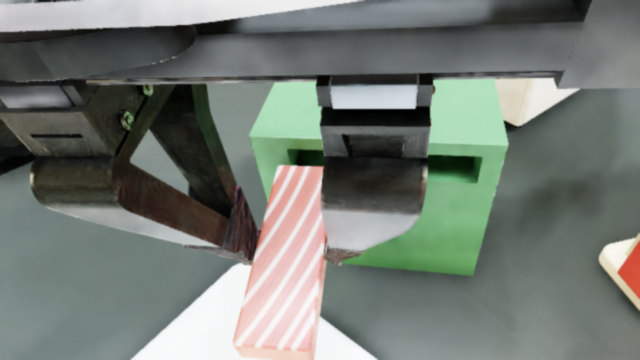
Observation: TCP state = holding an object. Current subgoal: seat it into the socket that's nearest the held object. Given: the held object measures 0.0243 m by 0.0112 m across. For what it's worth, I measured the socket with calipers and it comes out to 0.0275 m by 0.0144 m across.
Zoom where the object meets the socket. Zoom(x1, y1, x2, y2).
zoom(130, 40, 450, 360)
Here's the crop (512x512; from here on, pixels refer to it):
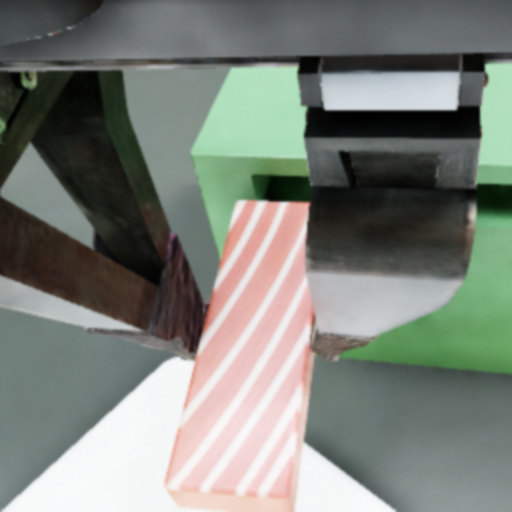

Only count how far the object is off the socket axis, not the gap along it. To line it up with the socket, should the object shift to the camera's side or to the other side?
the camera's side

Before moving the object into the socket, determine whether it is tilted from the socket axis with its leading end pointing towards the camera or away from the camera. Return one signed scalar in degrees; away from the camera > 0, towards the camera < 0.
-3

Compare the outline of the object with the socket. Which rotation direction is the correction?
Counterclockwise

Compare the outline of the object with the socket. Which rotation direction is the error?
Clockwise

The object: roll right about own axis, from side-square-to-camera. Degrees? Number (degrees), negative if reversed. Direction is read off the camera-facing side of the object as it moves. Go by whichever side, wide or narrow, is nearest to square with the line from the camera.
-13

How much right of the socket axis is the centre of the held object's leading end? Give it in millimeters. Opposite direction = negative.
-4

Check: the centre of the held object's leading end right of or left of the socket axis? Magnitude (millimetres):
left, 4 mm

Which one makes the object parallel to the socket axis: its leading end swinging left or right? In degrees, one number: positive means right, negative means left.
4

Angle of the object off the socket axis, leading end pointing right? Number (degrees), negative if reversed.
-4
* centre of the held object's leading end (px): (283, 214)
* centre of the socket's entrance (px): (305, 197)
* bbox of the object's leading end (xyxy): [235, 198, 330, 229]
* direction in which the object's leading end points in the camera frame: [0.12, -0.75, 0.65]
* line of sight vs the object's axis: 49°
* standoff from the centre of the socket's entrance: 4 mm
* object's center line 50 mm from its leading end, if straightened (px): (236, 375)
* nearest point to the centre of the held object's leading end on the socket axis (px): (302, 207)
